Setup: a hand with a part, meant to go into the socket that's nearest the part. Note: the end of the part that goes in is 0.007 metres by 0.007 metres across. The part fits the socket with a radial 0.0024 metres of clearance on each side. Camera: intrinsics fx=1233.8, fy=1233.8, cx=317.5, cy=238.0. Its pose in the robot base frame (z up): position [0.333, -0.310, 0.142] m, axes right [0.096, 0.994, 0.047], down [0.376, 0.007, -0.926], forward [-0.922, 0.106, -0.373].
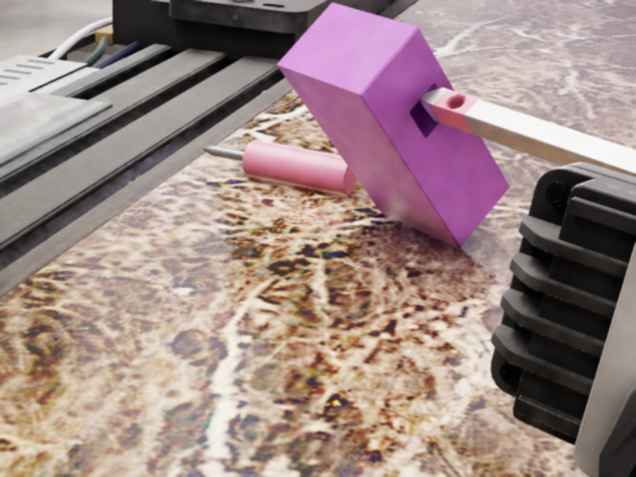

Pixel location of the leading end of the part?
(423, 99)
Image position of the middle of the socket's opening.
(430, 110)
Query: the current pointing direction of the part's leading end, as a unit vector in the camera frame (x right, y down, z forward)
[-0.64, -0.32, 0.70]
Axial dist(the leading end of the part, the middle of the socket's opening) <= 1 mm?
yes
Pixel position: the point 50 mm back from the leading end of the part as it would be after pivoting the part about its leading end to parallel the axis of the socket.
(560, 146)
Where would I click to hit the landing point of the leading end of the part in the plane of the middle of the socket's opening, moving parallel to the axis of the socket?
(422, 98)
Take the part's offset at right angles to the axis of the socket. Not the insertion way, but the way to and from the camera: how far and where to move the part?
4.5 mm farther from the camera
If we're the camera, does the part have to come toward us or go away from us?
away from us
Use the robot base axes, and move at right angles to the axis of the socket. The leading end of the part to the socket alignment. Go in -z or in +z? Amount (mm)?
-z, 4.0 mm
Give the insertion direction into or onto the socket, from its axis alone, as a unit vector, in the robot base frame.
[-0.83, -0.55, 0.00]
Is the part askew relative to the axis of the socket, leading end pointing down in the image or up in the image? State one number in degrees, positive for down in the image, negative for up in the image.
0
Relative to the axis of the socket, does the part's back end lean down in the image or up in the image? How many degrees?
0°
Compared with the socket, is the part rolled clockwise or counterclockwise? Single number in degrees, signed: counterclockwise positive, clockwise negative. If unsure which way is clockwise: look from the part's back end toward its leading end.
-7
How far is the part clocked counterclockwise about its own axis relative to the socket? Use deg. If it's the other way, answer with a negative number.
-7
